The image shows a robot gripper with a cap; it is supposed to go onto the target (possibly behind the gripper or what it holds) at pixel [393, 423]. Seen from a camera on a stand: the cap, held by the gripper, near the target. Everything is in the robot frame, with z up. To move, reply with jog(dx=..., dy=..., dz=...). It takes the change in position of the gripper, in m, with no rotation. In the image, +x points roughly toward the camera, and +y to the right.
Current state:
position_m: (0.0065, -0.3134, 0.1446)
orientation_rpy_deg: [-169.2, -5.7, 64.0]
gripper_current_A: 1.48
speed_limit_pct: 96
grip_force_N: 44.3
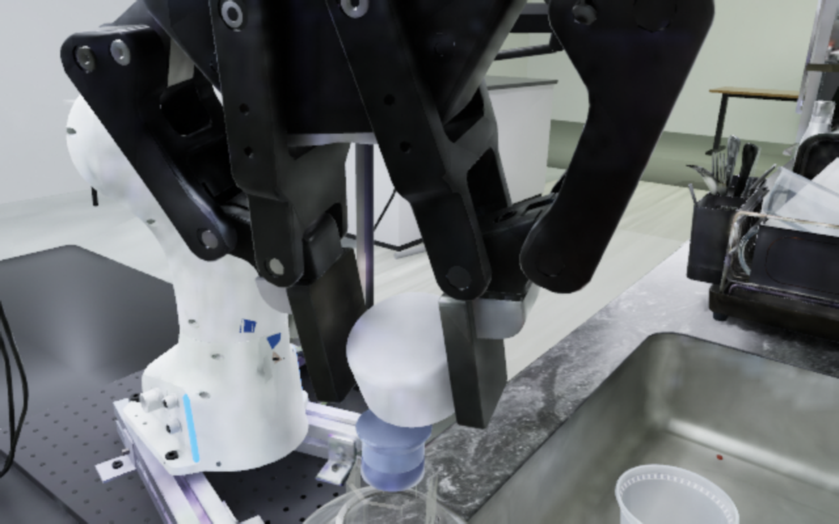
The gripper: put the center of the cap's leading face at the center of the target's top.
jog(dx=0.0050, dy=-0.0069, dz=-0.0116)

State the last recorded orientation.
[-169.2, -5.7, 64.0]

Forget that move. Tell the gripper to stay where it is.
jog(dx=0.0000, dy=0.0000, dz=0.0000)
